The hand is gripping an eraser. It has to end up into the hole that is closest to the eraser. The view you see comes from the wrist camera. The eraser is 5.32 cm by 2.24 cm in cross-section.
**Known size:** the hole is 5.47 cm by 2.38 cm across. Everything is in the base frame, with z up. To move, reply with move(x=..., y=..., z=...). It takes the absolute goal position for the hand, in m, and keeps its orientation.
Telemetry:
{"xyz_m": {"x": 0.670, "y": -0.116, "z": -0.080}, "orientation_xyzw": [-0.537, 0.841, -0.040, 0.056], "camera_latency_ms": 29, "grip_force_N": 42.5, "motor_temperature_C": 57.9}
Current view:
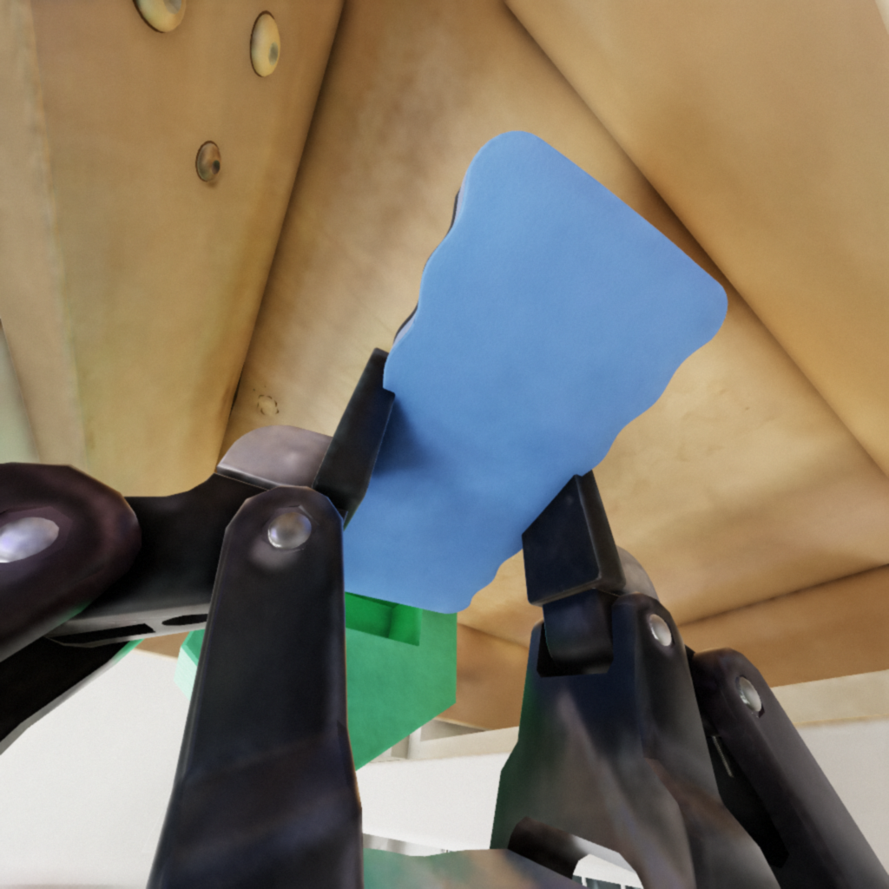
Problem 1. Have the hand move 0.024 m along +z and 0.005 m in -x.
move(x=0.665, y=-0.116, z=-0.056)
